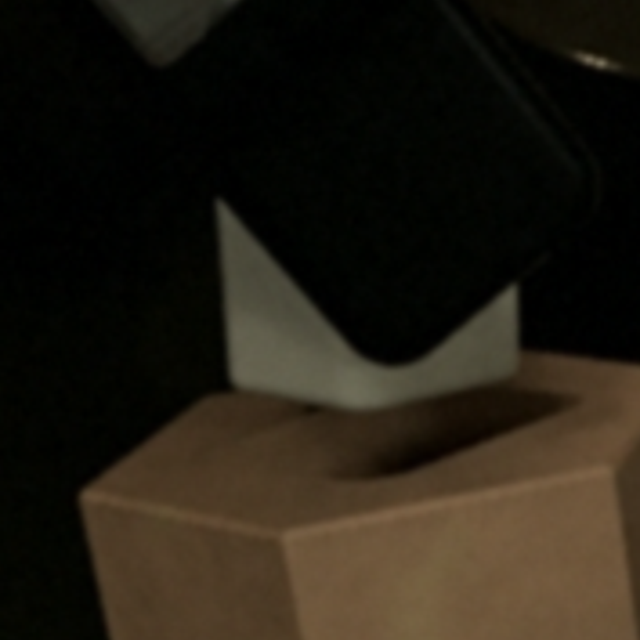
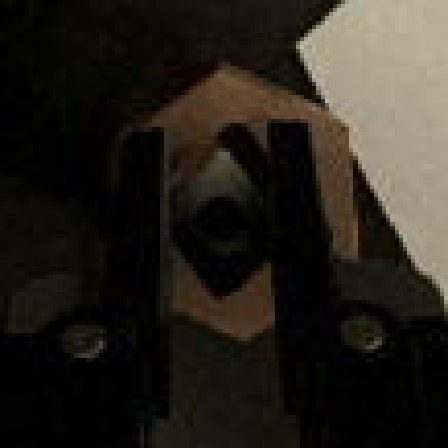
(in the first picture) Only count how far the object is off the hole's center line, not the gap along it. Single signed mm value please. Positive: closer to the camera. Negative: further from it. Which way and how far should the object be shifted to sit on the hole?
2

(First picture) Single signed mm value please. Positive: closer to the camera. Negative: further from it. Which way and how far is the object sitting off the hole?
-2

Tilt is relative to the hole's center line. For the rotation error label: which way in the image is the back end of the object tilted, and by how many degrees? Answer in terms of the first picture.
Right, 7°

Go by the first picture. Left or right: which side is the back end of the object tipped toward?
Right

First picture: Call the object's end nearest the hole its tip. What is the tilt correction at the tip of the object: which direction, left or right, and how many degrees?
Right, 7°
